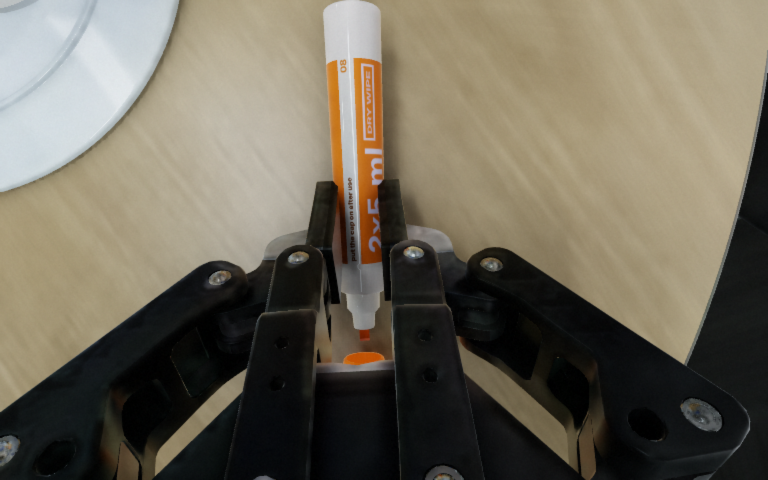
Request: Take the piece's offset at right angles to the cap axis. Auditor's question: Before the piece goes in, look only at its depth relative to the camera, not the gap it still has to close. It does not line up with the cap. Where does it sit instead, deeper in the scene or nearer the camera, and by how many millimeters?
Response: Nearer the camera, 7 mm

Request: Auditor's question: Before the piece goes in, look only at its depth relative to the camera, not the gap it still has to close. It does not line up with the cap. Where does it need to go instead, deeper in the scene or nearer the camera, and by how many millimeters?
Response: Deeper in the scene, 7 mm

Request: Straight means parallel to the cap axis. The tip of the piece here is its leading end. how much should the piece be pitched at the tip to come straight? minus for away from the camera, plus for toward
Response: +5°
